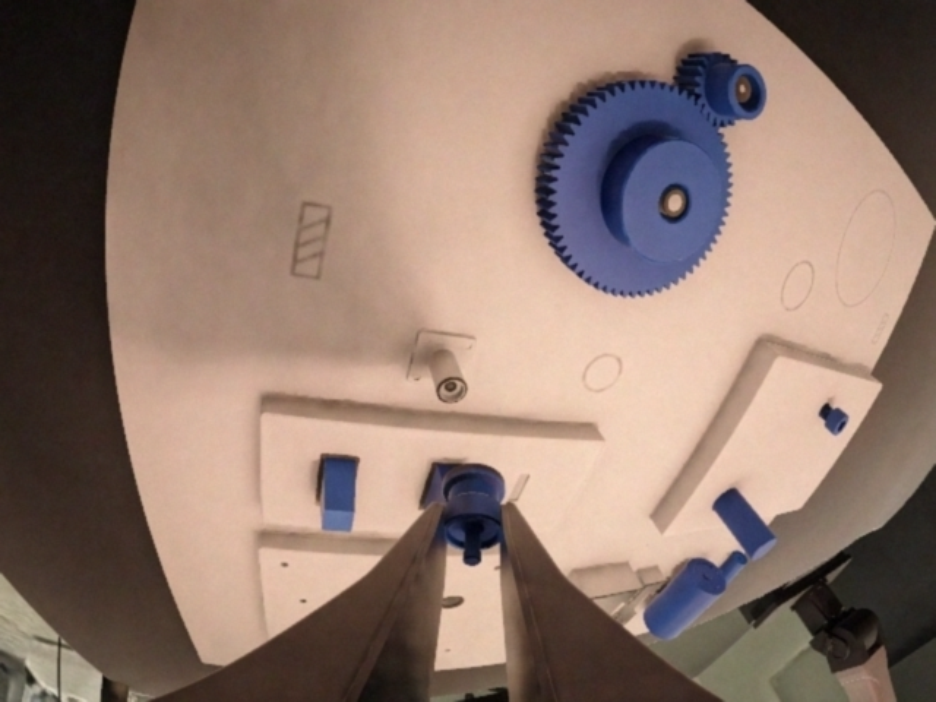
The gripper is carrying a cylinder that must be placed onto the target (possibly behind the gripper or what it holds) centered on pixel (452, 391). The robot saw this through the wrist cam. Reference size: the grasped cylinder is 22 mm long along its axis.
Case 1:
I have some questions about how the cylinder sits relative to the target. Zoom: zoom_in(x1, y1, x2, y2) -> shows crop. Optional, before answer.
zoom_in(330, 350, 610, 630)
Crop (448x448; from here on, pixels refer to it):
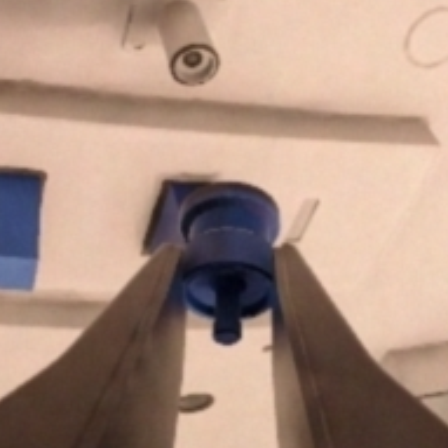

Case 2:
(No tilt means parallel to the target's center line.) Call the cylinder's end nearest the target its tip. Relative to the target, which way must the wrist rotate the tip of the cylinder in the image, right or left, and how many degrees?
Left, 14 degrees

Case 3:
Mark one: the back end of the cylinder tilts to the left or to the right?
left

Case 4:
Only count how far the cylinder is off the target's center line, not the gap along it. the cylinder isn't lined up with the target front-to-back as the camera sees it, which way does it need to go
forward, toward the camera

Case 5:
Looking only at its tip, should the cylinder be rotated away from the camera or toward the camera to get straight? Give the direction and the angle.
Toward the camera, 4°

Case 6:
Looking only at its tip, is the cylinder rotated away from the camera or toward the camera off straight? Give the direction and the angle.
Away from the camera, 4°

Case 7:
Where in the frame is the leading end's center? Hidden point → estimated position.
x=230, y=214

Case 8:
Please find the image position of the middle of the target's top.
x=195, y=66

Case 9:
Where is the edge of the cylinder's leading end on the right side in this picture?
x=279, y=206

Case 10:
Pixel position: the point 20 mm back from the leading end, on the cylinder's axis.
x=227, y=324

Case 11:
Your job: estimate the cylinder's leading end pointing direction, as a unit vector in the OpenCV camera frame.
[0.03, -0.49, 0.87]

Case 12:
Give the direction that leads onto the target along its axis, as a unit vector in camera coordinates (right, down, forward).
[-0.23, -0.49, 0.84]

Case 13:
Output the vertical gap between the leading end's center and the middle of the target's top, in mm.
24.7 mm

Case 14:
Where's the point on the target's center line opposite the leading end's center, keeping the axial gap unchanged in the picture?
x=231, y=166

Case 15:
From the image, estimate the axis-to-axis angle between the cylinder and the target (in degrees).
15°
